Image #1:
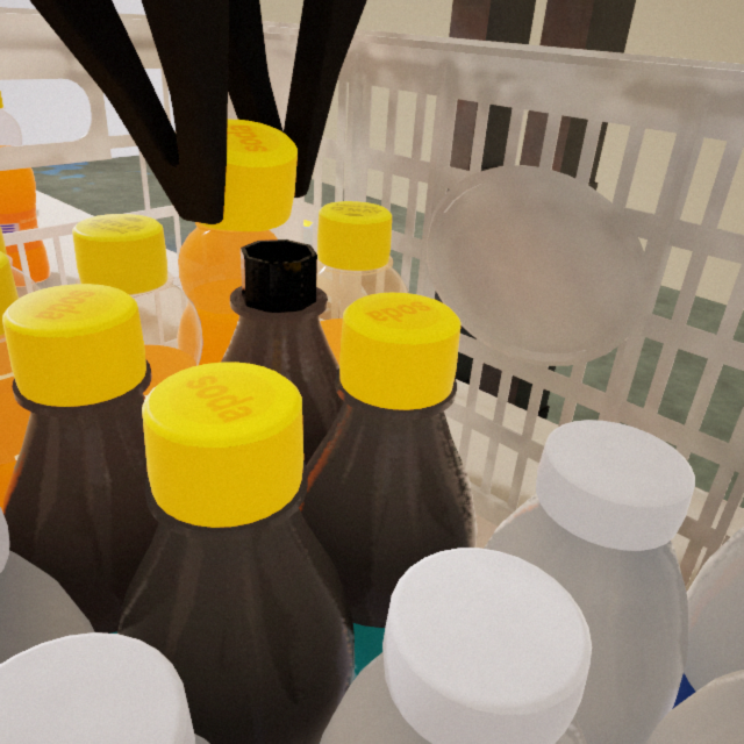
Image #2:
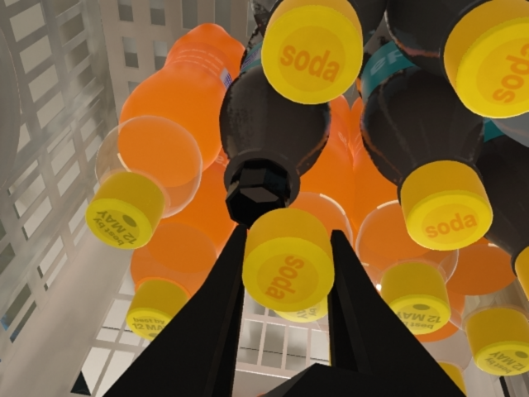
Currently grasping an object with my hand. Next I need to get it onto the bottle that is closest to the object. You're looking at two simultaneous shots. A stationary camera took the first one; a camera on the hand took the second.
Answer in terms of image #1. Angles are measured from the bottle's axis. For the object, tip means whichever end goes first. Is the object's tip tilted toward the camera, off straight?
No.
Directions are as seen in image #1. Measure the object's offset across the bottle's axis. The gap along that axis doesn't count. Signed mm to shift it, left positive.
-10.4 mm
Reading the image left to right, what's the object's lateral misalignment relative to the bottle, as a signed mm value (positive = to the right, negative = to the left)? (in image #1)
-10.4 mm
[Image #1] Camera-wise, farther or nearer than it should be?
Nearer
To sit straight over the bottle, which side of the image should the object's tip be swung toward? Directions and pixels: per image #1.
Right
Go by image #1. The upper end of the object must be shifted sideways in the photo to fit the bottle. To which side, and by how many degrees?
Left, 5°
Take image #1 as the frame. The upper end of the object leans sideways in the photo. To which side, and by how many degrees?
Right, 5°
